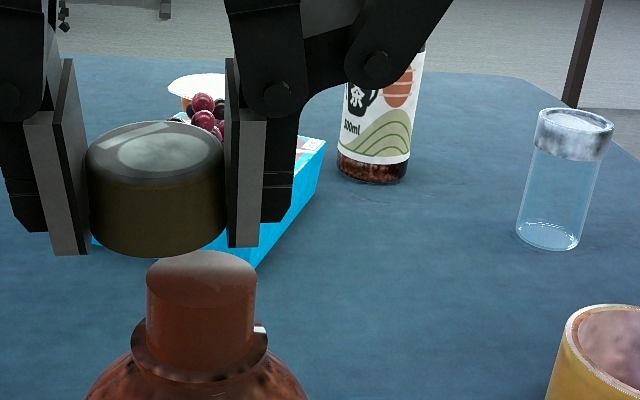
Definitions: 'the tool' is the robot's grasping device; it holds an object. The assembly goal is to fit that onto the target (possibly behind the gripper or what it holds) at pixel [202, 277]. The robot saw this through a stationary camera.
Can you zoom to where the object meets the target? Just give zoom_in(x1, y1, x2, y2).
zoom_in(0, 60, 290, 350)
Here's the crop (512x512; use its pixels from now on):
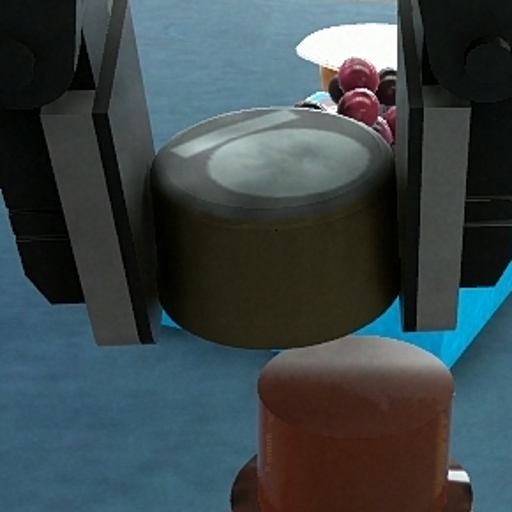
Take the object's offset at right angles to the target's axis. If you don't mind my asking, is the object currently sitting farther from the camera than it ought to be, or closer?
farther
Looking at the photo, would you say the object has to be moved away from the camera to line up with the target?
No
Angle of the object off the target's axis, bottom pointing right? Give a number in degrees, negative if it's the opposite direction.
3
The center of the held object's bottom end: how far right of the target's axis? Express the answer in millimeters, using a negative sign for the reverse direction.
-10
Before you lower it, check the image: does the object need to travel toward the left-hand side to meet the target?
No
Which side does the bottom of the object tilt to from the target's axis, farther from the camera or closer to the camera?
farther
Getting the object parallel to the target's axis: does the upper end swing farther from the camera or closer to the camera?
farther
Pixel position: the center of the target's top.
x=357, y=383
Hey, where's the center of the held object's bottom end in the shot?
x=282, y=280
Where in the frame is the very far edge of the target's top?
x=355, y=334
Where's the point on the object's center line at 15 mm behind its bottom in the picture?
x=275, y=177
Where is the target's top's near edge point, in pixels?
x=359, y=438
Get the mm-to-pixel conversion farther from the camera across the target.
4.1
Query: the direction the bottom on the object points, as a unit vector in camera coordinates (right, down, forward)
[-0.05, 0.85, 0.53]
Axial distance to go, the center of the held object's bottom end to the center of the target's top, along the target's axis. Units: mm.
11 mm
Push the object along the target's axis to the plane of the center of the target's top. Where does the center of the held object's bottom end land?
x=282, y=354
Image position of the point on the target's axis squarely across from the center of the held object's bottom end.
x=359, y=306
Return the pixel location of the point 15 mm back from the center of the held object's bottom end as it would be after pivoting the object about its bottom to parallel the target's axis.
x=282, y=171
